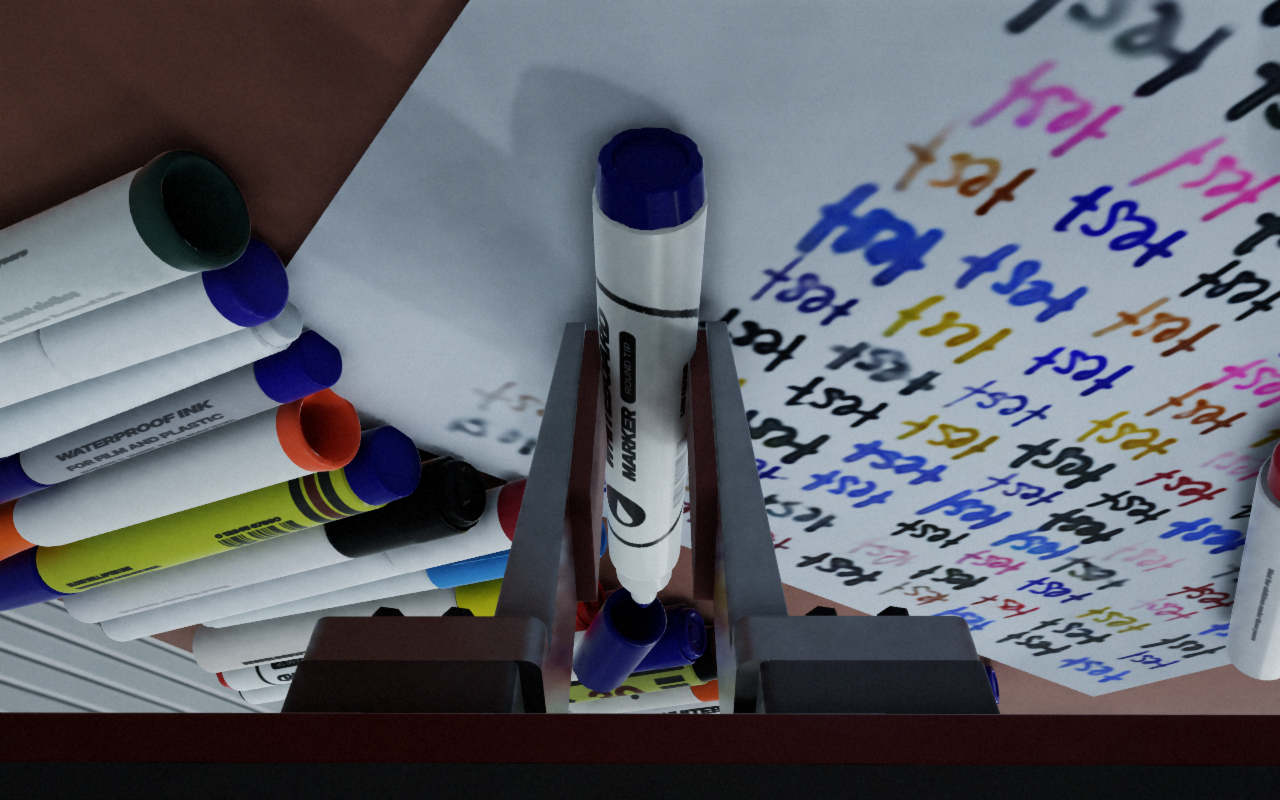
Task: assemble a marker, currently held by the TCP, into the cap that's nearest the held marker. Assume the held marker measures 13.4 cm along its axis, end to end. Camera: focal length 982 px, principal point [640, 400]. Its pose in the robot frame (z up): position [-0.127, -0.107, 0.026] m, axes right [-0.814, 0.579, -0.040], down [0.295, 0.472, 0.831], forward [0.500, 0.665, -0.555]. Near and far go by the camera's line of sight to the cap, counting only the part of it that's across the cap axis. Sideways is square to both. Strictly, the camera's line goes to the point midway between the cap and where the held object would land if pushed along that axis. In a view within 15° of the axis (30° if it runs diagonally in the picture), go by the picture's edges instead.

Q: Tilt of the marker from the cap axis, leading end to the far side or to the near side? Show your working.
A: Leading end at [643, 605]
50 mm back along its center line: [645, 493]
If it were straight, that would be at [721, 499]
The difference has a component of 32.9 px to the near side
At about 3.83 px/mm, that's 32.9 / 3.83 = 8.6 mm
Its back end leans asin(8.6 / 50) = 10° that way, so its leading end points to the far side
=> far side
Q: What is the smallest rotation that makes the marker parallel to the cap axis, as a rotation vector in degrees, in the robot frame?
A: [2, 1, -18]
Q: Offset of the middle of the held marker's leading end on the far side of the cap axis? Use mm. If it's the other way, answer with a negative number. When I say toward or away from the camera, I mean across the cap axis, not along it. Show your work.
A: Leading end at [643, 605], cap at [636, 614]
Gap along the axis ≈ 5.3 mm
Pushed straight in, it lands at [636, 614]
Its miss has a component of 0.4 px to the far side
Scale that way ≈ 3.5 px/mm
Offset = 0.4 / 3.5 = 0.1 mm
=> 0.1
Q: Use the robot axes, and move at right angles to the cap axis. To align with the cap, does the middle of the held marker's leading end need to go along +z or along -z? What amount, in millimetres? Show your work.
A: Move right ≈ -0.1 mm, along [-0.54, 0.66, 0.53]
Move to the far side ≈ -0.1 mm, along [-0.25, 0.47, -0.85]
z: -0.1 × 0.53 + -0.1 × -0.85 = 0.0 mm
=> 0.0 mm
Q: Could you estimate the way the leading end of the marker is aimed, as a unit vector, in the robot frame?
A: [0.58, 0.81, 0.08]
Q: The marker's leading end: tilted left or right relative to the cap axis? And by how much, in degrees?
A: right, 15°
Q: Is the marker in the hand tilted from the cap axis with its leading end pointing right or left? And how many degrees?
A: right, 15°
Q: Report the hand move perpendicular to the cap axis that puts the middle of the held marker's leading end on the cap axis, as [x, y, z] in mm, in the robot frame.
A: [0.1, -0.1, 0.0]
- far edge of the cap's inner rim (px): [650, 595]
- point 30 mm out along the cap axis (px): [678, 557]
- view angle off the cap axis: 31°
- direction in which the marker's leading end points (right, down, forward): [0.00, 0.62, 0.79]
